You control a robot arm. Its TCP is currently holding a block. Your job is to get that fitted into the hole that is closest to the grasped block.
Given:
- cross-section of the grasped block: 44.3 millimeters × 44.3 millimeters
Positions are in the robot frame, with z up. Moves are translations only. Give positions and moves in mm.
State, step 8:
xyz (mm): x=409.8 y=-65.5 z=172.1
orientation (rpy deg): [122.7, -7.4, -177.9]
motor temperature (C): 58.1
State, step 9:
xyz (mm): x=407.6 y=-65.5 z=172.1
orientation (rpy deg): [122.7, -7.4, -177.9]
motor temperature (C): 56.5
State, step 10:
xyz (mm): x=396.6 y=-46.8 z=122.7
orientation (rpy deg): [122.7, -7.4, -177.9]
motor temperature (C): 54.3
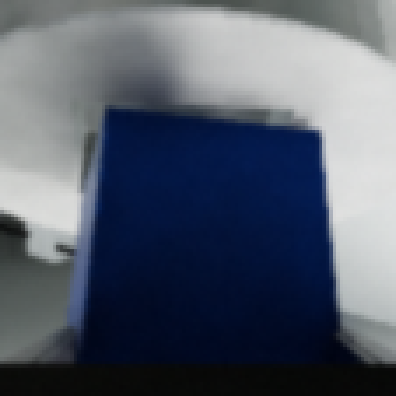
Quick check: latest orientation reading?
[122.7, -7.4, -177.9]
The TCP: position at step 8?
x=409.8 y=-65.5 z=172.1
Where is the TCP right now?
x=396.6 y=-46.8 z=122.7
